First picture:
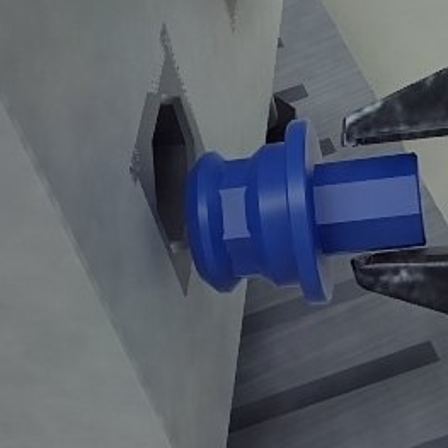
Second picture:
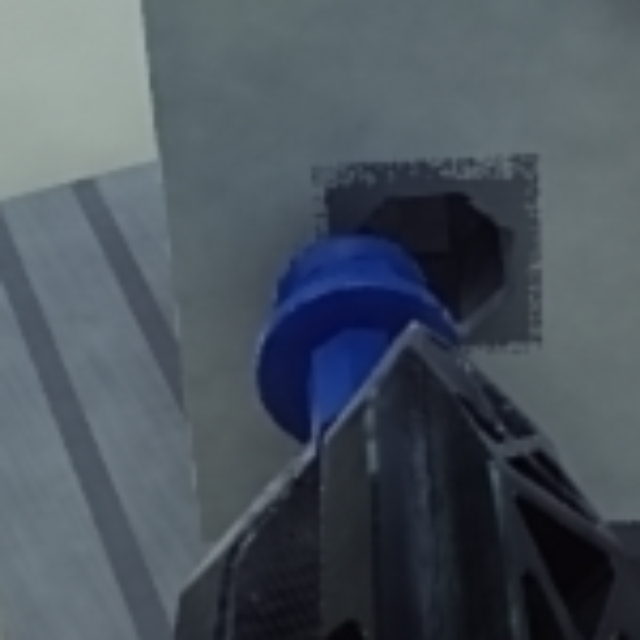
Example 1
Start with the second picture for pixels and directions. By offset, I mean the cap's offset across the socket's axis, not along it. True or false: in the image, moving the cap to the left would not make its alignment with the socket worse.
False

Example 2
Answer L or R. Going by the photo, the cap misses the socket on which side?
L

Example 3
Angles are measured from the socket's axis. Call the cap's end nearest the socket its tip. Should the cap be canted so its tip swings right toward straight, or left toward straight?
Right

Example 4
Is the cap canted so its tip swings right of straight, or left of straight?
Left
